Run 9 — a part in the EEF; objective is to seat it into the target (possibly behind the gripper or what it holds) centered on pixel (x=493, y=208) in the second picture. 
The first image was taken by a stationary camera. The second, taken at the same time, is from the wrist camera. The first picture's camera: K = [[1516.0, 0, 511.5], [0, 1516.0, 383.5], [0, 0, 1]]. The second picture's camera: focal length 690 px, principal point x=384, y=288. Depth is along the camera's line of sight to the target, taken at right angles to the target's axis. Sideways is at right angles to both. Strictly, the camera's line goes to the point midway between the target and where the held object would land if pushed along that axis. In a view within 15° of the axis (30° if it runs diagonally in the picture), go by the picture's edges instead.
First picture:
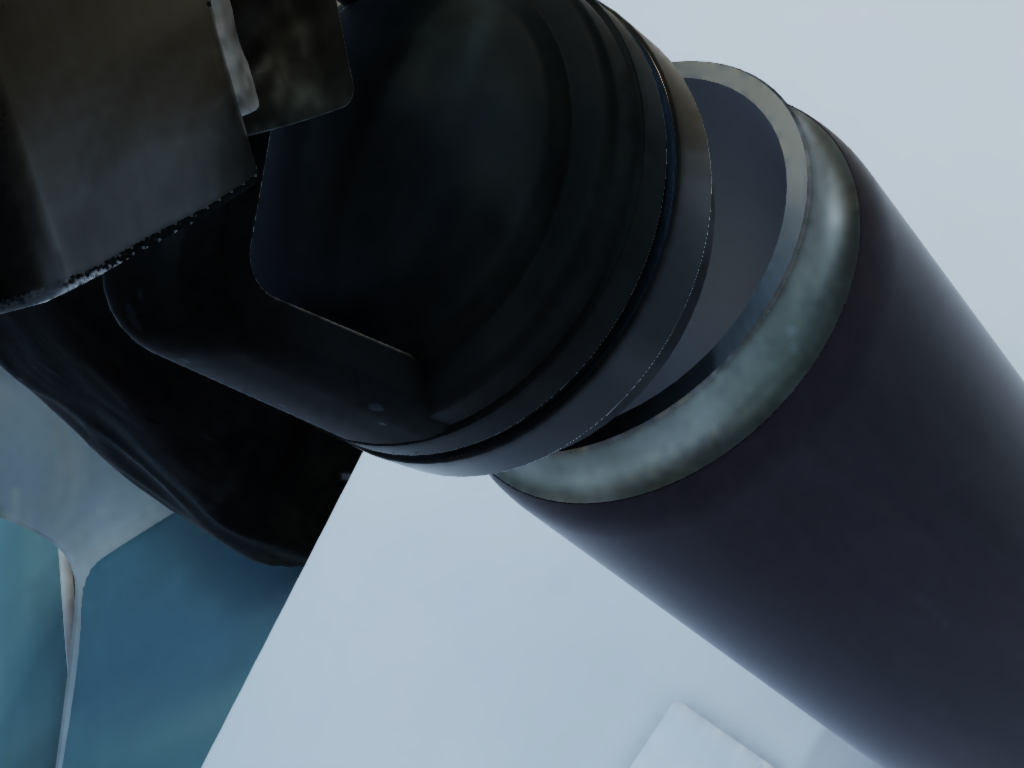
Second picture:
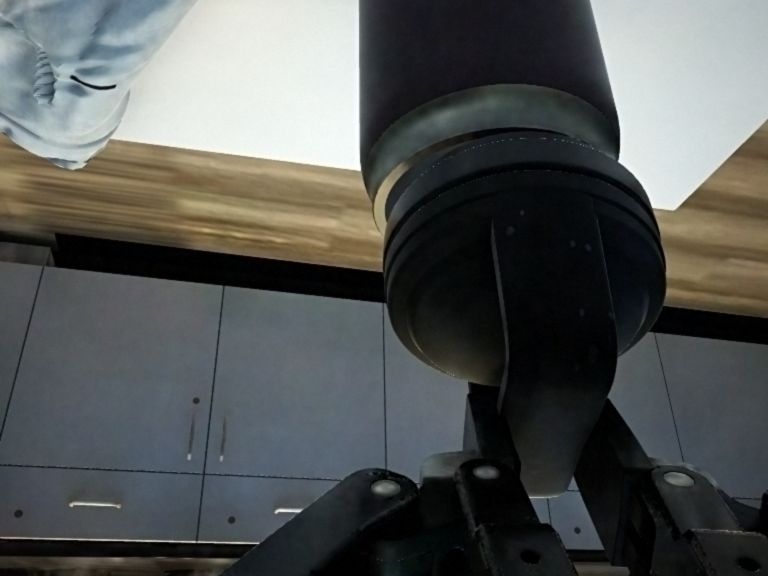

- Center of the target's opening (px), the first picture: x=598, y=247
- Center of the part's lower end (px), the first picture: x=524, y=254
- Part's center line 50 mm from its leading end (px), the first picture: x=316, y=136
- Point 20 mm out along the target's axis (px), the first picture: x=532, y=181
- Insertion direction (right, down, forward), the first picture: [0.57, 0.47, 0.68]
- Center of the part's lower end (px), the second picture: x=512, y=227
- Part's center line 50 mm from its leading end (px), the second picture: x=530, y=363
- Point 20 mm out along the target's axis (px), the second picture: x=499, y=262
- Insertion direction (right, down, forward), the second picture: [-0.02, -0.88, 0.48]
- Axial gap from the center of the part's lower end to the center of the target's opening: 13 mm
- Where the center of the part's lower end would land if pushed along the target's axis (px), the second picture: x=508, y=191
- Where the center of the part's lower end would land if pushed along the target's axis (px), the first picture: x=568, y=296
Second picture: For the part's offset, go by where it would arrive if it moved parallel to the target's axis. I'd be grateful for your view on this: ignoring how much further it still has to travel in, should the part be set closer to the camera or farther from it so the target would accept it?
farther
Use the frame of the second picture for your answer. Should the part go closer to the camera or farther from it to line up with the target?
Farther
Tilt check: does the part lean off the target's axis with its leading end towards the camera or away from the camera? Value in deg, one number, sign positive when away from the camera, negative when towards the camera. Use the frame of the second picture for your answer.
+13.4
